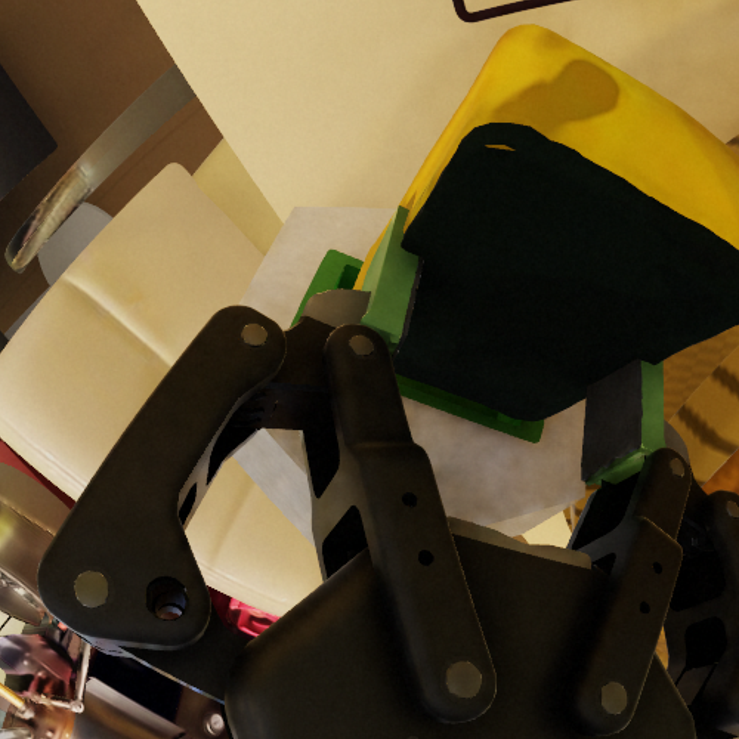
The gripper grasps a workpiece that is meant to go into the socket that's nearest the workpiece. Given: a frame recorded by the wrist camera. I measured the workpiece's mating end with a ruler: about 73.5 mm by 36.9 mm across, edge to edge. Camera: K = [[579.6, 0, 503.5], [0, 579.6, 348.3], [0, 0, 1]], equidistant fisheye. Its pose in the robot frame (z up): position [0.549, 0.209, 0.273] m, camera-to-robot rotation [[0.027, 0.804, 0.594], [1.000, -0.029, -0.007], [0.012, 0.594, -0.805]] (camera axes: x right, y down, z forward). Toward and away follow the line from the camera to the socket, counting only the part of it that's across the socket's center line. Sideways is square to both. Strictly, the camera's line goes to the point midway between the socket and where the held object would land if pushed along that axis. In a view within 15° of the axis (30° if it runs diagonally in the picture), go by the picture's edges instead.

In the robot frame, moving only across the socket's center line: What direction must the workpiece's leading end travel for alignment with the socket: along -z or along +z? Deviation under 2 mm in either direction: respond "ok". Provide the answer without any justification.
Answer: ok

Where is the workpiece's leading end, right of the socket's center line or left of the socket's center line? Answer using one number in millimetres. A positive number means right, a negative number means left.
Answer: 4.8

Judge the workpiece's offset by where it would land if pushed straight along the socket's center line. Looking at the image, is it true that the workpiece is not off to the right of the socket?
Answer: No

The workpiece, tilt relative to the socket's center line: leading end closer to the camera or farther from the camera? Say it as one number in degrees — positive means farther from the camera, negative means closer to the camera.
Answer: 10.3

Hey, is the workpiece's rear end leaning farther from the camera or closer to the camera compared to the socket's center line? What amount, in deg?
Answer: 10.3° closer

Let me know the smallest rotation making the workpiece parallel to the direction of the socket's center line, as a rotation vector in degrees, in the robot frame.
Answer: [-5, -11, 3]

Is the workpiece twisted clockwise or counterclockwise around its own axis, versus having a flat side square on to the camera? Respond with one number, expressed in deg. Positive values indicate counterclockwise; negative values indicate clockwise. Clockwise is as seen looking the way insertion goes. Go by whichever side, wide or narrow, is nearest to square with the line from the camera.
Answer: 28.5

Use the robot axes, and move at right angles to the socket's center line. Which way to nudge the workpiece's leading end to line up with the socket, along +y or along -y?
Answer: -y

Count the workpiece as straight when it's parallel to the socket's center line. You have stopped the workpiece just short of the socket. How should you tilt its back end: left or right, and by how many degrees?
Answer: Left, 6.3°

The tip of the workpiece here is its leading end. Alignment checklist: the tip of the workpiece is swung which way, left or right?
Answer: left

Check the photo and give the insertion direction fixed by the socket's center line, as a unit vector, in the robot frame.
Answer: [0.84, -0.46, -0.28]

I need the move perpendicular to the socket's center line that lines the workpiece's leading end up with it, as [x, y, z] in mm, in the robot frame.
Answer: [-2.5, -3.9, -1.4]

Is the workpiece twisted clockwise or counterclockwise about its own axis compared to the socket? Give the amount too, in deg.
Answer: 1.4° counterclockwise
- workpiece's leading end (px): (448, 342)
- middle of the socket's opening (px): (430, 343)
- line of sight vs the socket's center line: 39.2°
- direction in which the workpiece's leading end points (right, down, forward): [-0.46, 0.34, 0.82]
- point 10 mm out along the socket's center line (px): (440, 327)
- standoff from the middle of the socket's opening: 6.2 mm
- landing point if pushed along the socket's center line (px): (442, 351)
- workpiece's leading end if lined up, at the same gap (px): (436, 333)
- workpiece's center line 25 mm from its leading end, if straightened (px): (479, 297)
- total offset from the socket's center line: 4.8 mm
